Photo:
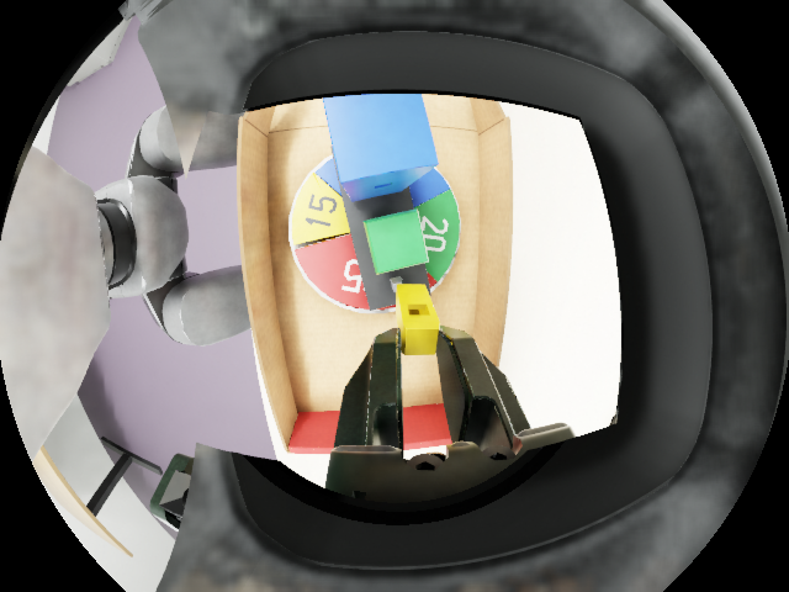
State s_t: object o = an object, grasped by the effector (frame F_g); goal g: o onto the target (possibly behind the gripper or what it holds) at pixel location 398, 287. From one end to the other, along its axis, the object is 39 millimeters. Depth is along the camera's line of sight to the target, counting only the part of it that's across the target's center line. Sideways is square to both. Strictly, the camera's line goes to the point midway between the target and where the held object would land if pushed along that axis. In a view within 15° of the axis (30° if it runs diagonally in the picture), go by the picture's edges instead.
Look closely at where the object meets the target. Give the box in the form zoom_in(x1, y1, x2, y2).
zoom_in(330, 250, 460, 380)
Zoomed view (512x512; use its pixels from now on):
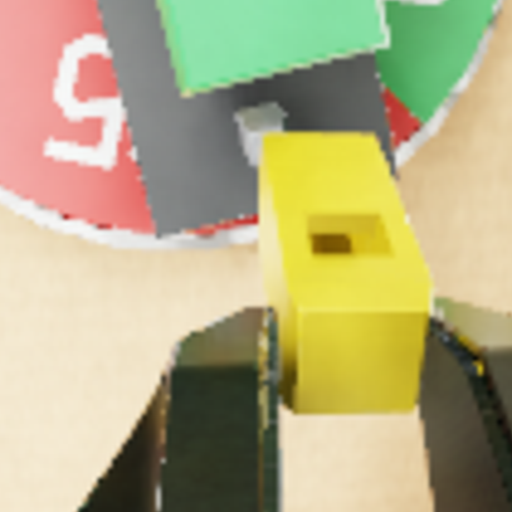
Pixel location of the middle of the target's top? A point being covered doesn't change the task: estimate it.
(270, 144)
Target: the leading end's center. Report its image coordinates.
(315, 184)
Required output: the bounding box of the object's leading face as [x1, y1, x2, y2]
[257, 132, 375, 234]
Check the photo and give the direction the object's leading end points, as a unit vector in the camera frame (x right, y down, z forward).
[-0.06, -0.43, 0.90]
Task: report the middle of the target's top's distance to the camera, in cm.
15.7 cm
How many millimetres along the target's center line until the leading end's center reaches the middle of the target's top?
Unclear from this far: probably 19 to 36 mm. A closer look would help.
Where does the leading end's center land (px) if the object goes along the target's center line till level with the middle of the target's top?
(289, 141)
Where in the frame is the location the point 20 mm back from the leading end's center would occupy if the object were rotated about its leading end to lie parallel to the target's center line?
(346, 235)
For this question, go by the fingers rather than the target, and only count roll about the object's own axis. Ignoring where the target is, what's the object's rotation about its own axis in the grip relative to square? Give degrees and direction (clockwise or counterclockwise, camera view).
5° clockwise
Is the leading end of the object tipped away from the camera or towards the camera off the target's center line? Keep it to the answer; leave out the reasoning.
Towards
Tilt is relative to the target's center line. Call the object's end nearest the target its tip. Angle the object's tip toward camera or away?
away
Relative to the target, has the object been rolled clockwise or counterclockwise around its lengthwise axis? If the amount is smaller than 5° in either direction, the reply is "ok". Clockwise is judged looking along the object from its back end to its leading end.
Clockwise
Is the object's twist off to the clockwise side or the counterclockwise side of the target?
clockwise
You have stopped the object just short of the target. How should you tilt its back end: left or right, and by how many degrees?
Right, 7°
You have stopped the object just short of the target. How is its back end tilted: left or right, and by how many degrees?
Left, 7°
